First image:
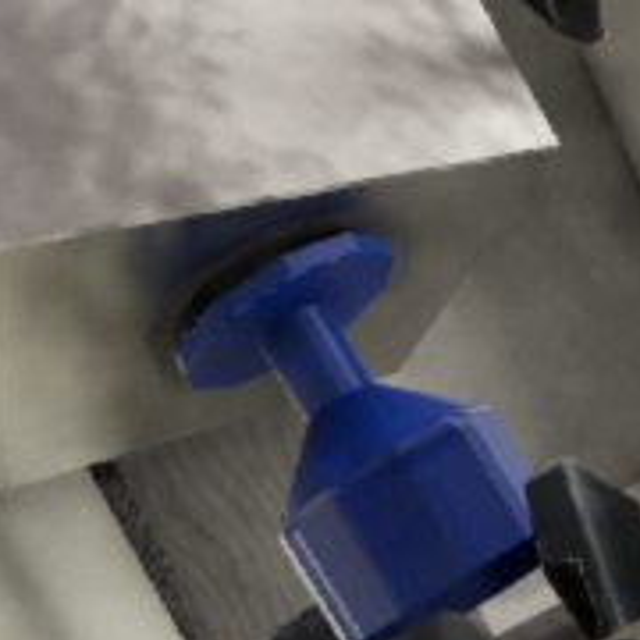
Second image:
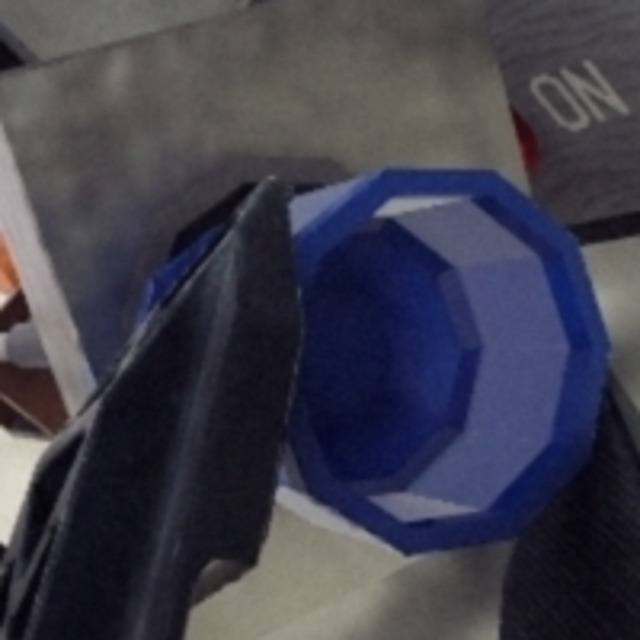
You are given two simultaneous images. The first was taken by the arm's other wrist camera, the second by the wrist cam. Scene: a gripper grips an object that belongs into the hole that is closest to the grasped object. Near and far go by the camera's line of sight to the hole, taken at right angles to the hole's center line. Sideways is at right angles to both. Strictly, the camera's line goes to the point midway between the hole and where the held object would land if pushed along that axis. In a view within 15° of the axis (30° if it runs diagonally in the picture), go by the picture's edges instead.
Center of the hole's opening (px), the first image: (281, 302)
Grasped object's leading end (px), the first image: (280, 306)
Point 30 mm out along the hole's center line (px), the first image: (350, 439)
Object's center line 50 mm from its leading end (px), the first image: (425, 541)
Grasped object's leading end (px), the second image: (259, 355)
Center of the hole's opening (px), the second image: (283, 311)
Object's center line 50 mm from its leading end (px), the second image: (398, 357)
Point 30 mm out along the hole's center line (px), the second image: (356, 334)
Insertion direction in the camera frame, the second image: [-0.48, -0.09, 0.87]
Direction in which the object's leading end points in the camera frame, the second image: [-0.49, 0.05, 0.87]
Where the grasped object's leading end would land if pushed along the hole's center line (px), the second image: (250, 351)
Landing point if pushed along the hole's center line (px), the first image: (270, 285)
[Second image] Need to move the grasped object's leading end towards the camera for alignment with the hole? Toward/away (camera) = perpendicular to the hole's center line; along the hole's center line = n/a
No
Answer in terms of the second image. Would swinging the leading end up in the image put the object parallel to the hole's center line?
Yes
